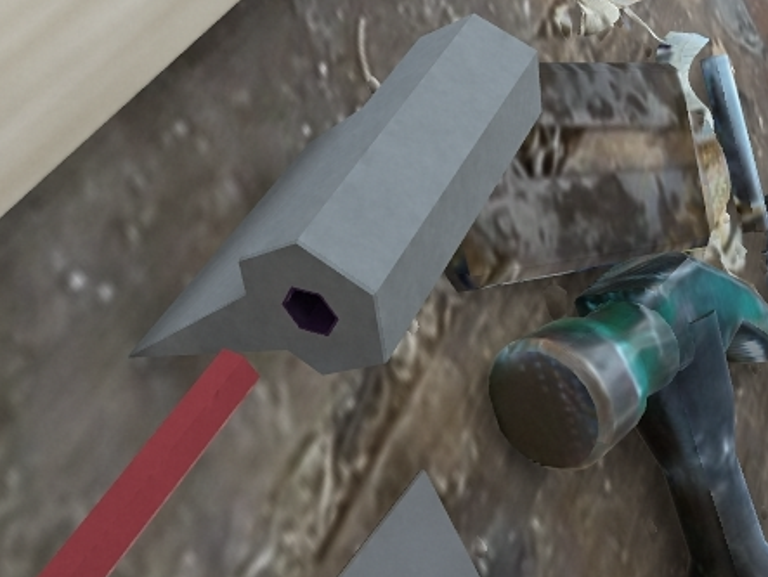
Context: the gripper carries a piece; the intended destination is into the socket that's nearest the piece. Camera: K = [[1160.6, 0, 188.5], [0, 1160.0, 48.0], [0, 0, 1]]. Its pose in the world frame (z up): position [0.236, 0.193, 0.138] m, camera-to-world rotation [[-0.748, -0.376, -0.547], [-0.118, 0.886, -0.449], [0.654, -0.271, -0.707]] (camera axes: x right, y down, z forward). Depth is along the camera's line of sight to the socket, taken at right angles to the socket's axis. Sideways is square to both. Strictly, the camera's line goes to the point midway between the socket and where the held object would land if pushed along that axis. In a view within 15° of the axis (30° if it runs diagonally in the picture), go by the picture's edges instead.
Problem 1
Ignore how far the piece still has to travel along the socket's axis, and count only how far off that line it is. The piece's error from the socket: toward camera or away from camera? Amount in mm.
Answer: Away from camera, 1.7 mm.
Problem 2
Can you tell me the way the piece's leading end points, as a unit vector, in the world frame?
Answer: [-0.56, -0.82, 0.12]
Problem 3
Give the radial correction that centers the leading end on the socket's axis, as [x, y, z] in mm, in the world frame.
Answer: [-1.3, 0.9, 2.9]
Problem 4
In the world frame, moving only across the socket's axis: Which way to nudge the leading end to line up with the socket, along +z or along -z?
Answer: +z
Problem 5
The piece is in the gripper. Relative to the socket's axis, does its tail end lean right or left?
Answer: Left
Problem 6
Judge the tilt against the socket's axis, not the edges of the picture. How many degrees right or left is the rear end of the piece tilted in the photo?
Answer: 2° left.
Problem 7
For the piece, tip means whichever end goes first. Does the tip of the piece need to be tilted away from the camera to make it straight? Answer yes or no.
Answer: yes
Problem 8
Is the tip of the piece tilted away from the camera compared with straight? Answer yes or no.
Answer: no
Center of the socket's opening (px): (309, 311)
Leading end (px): (238, 367)
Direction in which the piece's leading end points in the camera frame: [0.59, -0.55, 0.59]
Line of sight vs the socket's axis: 52 degrees
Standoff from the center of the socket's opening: 11.5 mm
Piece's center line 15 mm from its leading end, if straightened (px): (168, 463)
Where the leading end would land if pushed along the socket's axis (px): (286, 304)
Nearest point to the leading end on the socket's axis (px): (263, 376)
